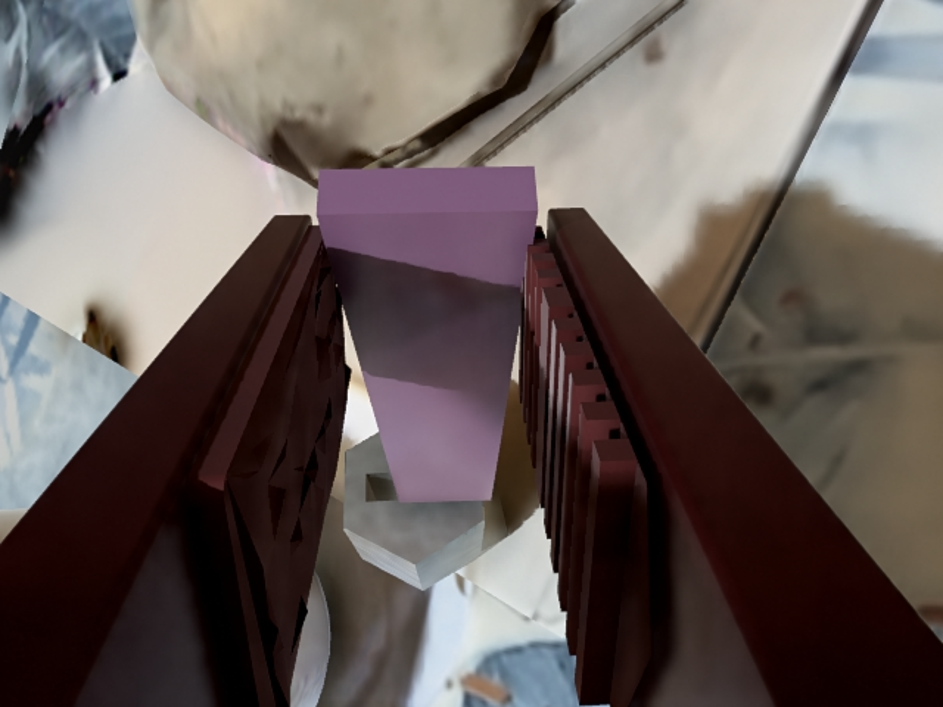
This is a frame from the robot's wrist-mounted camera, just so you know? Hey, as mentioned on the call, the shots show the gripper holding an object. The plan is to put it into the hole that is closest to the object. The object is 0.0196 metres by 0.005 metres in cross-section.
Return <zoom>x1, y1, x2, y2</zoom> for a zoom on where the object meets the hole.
<zoom>300, 290, 600, 590</zoom>
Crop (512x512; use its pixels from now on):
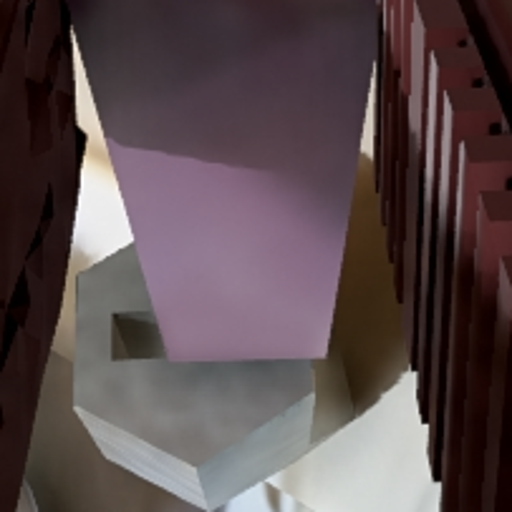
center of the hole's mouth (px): (193, 332)
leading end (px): (247, 340)
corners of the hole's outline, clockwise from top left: (111, 312), (272, 304), (275, 351), (111, 360)
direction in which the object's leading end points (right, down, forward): [-0.02, 0.43, 0.90]
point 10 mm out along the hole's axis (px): (188, 309)
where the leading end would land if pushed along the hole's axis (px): (247, 346)
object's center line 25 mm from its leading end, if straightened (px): (243, 277)

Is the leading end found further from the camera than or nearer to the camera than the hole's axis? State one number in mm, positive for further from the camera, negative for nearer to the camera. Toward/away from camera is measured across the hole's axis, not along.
-3.0

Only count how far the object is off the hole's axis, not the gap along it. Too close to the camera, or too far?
Too close.

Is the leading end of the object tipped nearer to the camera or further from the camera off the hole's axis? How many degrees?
0°

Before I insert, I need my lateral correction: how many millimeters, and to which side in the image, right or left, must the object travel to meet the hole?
6.7 mm, left

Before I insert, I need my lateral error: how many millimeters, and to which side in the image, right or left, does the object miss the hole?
6.7 mm, right
